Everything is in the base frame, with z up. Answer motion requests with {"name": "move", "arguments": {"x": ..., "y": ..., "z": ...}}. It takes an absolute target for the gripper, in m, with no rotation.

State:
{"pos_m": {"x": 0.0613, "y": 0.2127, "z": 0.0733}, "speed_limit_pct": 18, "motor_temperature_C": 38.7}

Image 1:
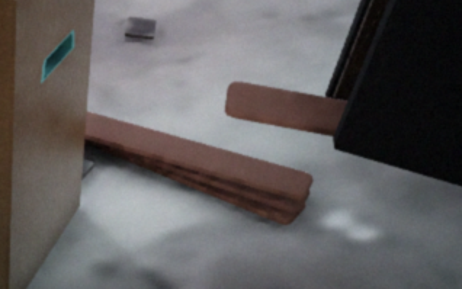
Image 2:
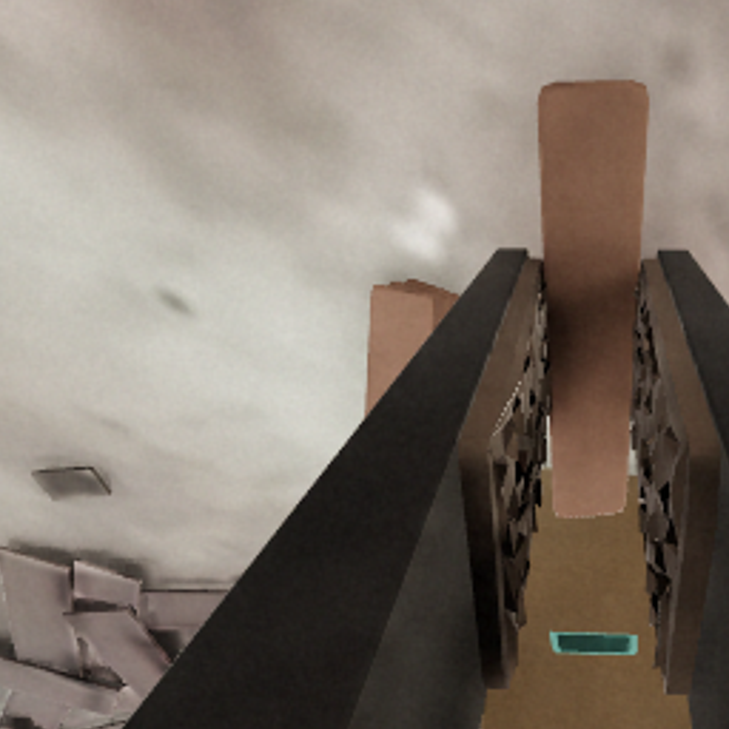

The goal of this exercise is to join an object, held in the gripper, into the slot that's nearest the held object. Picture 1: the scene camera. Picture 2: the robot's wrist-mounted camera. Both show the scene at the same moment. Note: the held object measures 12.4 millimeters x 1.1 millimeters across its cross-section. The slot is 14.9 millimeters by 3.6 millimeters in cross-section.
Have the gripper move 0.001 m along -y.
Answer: {"name": "move", "arguments": {"x": 0.0613, "y": 0.2117, "z": 0.0733}}
